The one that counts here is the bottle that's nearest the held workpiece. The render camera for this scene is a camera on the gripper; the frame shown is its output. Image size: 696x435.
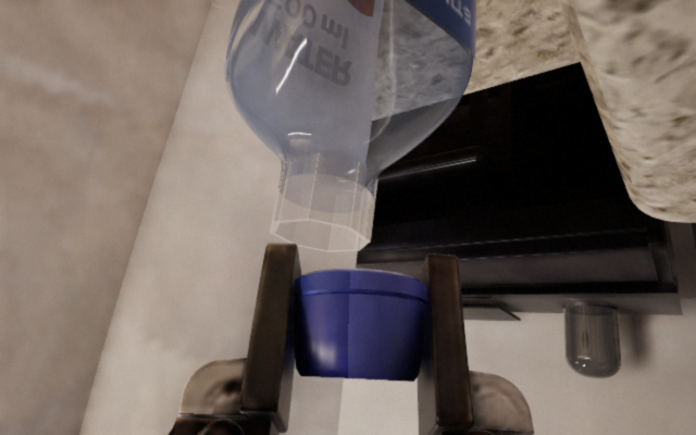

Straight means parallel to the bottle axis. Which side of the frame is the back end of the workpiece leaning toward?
Right
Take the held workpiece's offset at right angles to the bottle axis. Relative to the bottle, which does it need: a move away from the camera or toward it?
away
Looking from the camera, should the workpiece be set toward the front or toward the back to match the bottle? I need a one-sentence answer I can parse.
It should be set toward the back.
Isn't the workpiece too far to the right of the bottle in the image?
Yes
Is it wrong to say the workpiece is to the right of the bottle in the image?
No
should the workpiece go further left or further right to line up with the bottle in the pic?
further left
